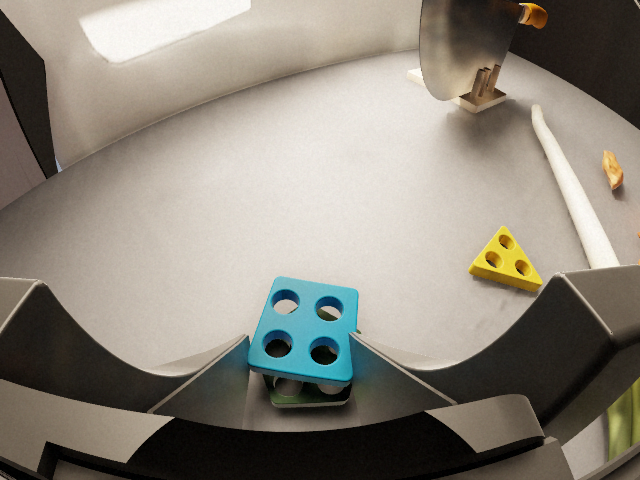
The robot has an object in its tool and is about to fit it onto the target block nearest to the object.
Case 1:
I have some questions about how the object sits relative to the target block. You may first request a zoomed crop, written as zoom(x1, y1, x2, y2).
zoom(180, 220, 410, 450)
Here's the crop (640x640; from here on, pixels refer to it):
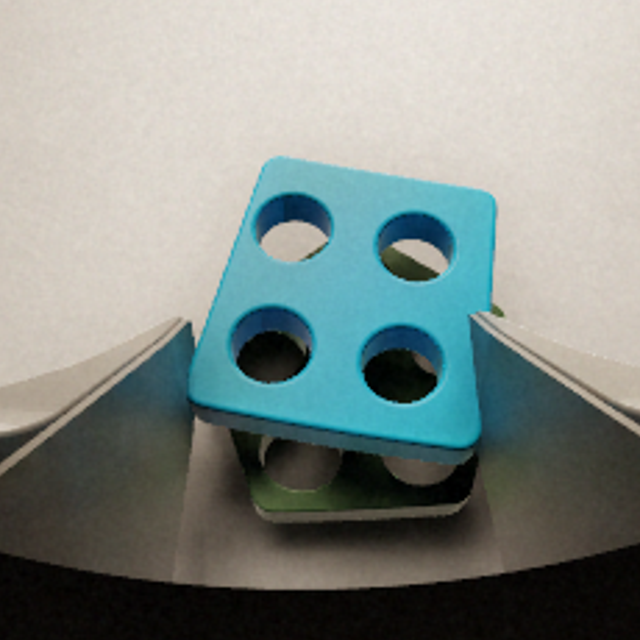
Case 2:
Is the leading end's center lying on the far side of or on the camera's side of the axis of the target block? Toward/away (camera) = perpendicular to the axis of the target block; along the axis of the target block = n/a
far side
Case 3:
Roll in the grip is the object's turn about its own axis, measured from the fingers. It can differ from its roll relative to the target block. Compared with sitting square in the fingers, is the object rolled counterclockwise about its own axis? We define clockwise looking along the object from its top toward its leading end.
no
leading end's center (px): [352, 314]
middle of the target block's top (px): [357, 372]
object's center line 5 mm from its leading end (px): [353, 300]
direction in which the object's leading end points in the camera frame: [-0.05, 0.66, 0.75]
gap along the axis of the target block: 5.6 mm
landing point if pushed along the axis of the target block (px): [351, 328]
